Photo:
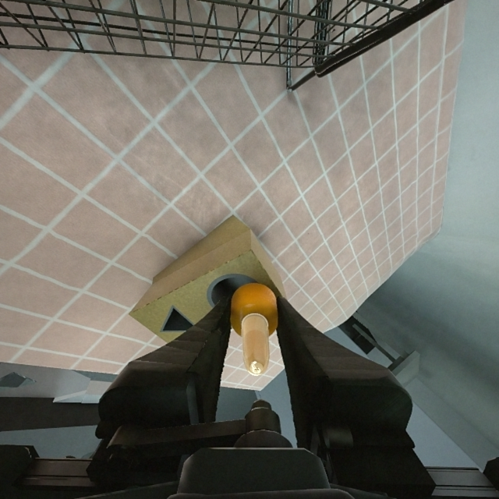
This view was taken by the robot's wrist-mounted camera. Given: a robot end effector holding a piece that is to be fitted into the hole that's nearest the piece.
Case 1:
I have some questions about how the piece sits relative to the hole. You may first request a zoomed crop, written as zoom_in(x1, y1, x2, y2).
zoom_in(150, 190, 350, 390)
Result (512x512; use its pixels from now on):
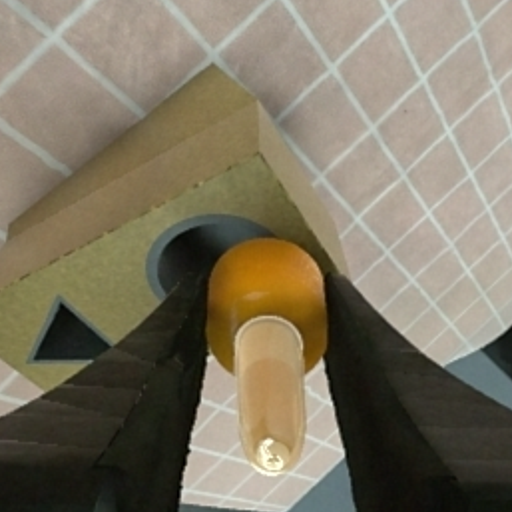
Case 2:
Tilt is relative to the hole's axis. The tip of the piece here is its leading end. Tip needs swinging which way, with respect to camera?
Toward the camera.
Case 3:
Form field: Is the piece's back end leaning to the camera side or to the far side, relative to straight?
The back end leans 12° to the camera side.
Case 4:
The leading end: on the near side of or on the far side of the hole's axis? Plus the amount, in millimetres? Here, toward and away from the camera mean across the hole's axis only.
Near side, 1.2 mm
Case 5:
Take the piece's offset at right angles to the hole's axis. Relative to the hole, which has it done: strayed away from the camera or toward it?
toward
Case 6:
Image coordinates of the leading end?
(265, 288)
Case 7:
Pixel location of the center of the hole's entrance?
(219, 274)
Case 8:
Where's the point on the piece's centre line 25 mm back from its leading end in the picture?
(269, 353)
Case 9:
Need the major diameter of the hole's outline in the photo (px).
125 px
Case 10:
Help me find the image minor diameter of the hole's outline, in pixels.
94 px
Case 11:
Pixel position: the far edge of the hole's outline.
(219, 317)
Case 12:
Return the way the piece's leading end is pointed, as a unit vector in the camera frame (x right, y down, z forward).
[-0.01, -0.27, 0.96]
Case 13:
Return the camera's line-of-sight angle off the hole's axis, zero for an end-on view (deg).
44°
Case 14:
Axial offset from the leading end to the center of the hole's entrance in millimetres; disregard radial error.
6.5 mm
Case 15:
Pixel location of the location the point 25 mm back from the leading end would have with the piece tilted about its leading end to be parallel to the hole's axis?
(269, 370)
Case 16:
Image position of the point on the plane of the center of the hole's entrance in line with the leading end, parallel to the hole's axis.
(265, 271)
